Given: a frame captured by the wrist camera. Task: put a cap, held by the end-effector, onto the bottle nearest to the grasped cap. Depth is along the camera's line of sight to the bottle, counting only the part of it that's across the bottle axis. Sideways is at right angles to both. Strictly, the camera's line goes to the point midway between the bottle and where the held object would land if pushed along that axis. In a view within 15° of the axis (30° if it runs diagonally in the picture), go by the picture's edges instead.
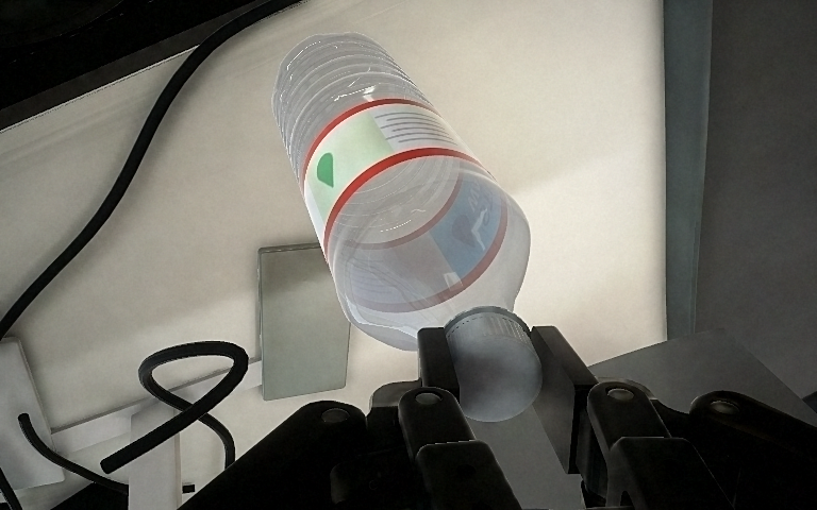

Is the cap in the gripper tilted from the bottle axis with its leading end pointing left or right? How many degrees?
6.5° right

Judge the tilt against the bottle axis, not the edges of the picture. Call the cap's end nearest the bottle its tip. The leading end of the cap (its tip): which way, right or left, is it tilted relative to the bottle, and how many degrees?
Right, 6.5°

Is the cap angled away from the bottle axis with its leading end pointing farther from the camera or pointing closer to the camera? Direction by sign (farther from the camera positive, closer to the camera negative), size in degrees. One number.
22.1

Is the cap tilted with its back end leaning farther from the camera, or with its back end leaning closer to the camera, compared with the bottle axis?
Closer

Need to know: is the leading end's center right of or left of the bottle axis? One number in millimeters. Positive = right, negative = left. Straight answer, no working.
0.1

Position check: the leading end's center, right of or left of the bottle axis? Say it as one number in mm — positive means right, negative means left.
0.1
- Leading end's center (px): [483, 349]
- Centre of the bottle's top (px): [475, 336]
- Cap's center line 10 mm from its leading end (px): [489, 368]
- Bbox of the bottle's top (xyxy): [436, 304, 513, 365]
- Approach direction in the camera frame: [-0.31, -0.59, 0.75]
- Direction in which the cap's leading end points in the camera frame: [-0.04, -0.36, 0.93]
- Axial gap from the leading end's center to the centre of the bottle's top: 5.7 mm
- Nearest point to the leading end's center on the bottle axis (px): [483, 350]
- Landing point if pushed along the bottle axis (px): [475, 335]
